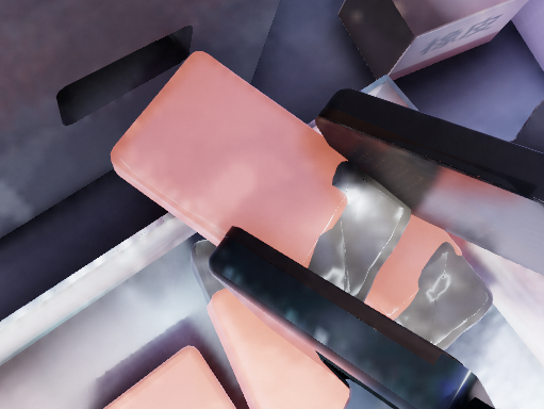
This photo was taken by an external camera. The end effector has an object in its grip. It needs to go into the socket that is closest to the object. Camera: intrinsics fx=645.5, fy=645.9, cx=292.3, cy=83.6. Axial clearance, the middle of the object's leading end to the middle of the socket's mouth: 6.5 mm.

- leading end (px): (153, 106)
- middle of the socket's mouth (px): (128, 73)
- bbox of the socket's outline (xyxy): [56, 27, 193, 124]
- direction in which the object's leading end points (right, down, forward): [-0.81, -0.58, 0.02]
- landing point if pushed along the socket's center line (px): (130, 75)
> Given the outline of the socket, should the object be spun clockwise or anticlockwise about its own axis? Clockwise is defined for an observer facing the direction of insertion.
clockwise
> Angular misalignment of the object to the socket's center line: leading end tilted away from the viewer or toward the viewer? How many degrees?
9° toward
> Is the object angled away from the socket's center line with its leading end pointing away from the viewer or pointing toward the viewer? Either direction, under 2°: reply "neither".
toward
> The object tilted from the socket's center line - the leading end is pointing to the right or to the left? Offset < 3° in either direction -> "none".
left
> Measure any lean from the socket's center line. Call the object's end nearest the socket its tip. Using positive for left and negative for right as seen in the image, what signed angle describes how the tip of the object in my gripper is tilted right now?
17°
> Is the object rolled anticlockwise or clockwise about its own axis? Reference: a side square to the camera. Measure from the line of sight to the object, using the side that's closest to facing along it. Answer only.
clockwise
